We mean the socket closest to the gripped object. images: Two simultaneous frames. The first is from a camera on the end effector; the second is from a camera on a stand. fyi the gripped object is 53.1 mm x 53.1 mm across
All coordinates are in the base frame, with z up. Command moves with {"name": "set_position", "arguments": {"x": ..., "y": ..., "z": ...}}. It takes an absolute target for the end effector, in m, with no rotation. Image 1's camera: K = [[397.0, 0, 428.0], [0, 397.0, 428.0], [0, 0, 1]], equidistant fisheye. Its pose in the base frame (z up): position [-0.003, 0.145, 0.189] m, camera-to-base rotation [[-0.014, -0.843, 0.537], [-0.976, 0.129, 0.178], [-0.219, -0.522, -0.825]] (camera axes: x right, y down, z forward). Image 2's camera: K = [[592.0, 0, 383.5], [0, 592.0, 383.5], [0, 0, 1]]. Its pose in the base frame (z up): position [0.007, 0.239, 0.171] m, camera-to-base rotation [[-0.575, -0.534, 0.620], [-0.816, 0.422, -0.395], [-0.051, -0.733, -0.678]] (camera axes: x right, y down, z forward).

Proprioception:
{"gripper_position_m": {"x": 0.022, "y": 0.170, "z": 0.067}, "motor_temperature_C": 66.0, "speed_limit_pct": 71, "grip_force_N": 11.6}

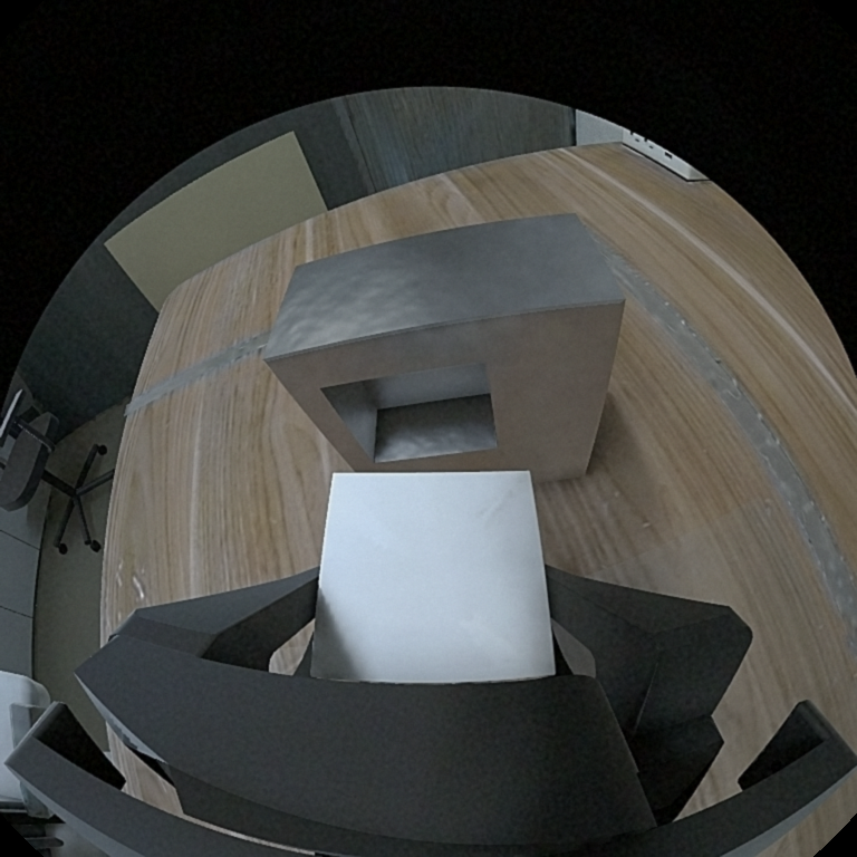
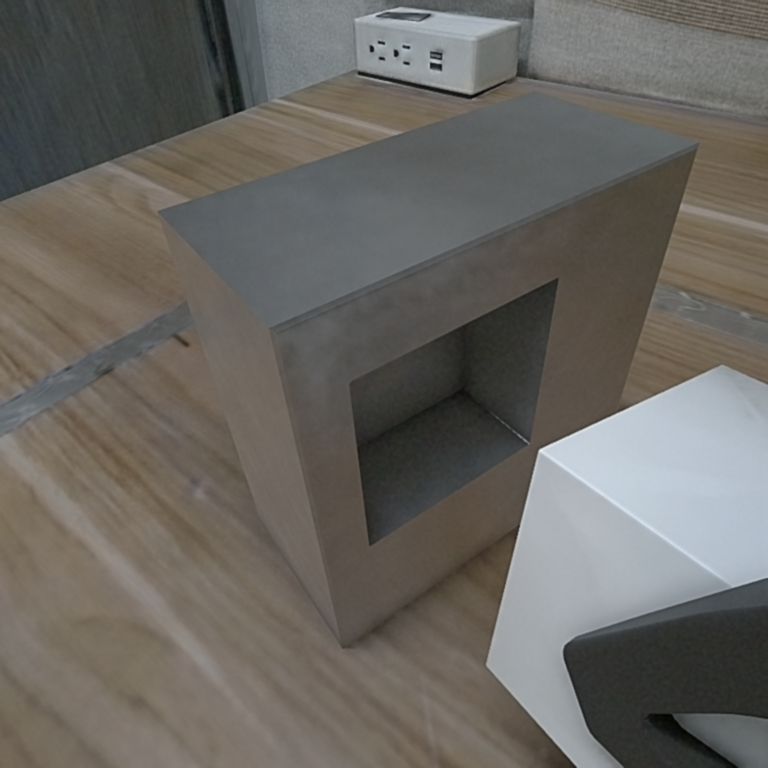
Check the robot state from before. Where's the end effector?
{"x": 0.022, "y": 0.170, "z": 0.067}
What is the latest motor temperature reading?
66.0 C
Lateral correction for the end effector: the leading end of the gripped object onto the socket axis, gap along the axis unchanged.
{"name": "set_position", "arguments": {"x": 0.022, "y": 0.175, "z": 0.066}}
